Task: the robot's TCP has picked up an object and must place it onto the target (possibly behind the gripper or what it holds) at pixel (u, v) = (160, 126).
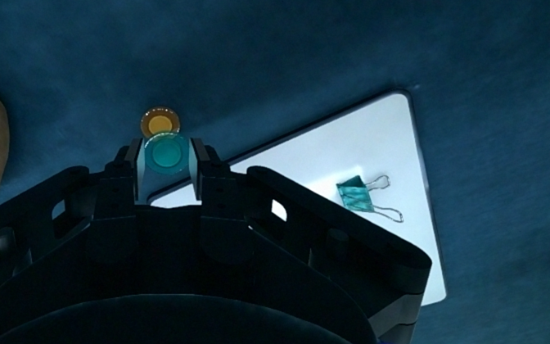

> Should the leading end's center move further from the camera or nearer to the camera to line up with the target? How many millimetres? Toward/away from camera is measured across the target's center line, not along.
0.2 mm further
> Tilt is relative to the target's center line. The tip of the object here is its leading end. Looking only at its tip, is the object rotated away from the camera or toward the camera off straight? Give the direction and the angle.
Away from the camera, 6.5°
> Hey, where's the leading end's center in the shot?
[166, 150]
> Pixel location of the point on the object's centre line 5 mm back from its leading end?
[166, 153]
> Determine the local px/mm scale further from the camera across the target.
1.1
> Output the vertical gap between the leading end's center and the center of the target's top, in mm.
32.0
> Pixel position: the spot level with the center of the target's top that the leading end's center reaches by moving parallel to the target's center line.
[166, 126]
